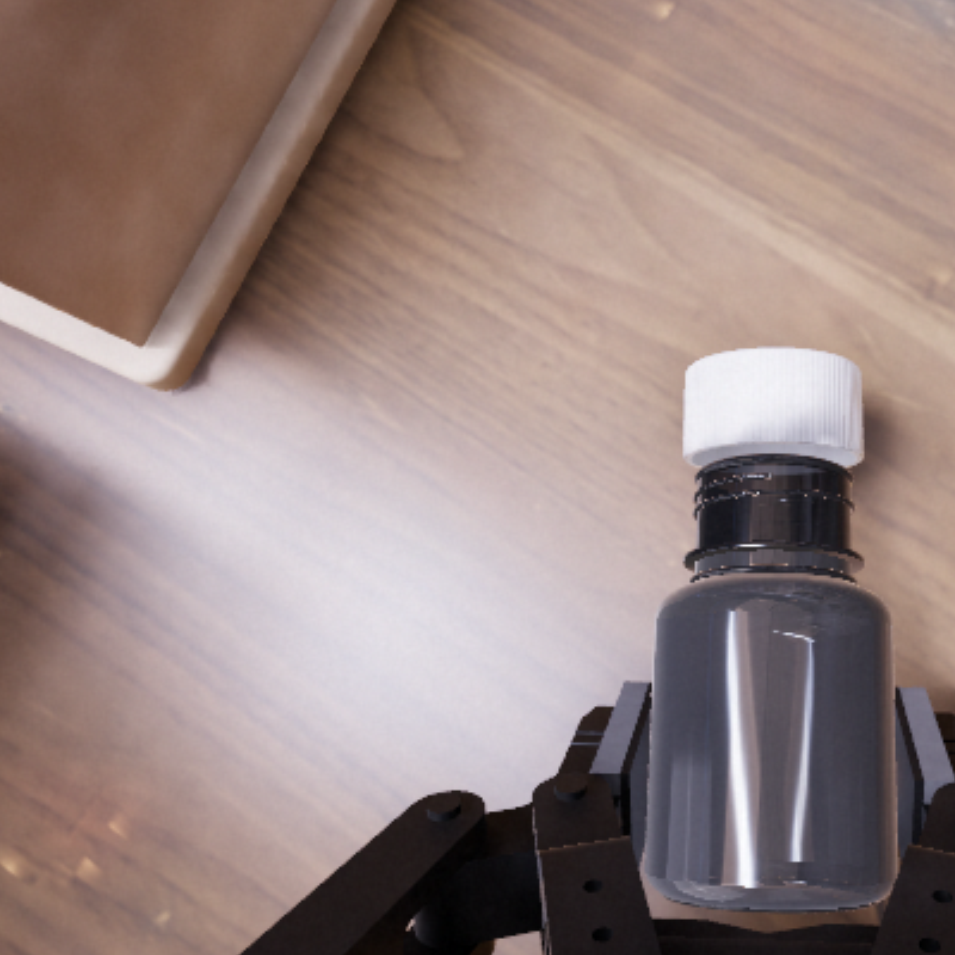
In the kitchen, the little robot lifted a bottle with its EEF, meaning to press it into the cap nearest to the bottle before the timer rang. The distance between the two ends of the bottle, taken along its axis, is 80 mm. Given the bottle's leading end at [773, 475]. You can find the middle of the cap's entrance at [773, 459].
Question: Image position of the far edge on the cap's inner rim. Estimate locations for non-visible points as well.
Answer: [773, 474]
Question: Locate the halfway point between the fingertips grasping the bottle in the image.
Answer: [772, 738]
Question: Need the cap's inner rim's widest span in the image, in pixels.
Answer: 164 px
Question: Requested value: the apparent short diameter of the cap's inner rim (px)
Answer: 32 px
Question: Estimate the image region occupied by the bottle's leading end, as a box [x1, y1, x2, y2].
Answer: [694, 451, 853, 497]
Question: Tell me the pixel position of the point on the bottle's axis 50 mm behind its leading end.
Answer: [772, 726]
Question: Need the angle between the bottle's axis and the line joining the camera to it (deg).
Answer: 73°
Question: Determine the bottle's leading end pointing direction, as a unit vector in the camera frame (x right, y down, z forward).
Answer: [0.02, -0.96, 0.29]
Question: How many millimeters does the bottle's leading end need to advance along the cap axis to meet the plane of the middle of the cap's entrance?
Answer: 3 mm
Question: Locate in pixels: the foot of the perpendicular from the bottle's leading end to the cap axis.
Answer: [773, 474]
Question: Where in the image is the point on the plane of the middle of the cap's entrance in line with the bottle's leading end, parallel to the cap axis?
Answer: [773, 461]
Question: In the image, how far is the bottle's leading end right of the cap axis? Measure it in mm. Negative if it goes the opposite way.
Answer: 0
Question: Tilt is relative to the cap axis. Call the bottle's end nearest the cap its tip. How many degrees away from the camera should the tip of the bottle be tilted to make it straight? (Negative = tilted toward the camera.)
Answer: -6°
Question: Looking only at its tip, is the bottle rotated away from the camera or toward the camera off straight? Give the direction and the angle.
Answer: Away from the camera, 6°
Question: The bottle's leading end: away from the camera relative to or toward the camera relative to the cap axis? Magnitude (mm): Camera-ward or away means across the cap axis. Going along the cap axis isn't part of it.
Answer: Unclear from this view: somewhere between 5 mm toward and 6 mm away. A closer look or another angle would help.
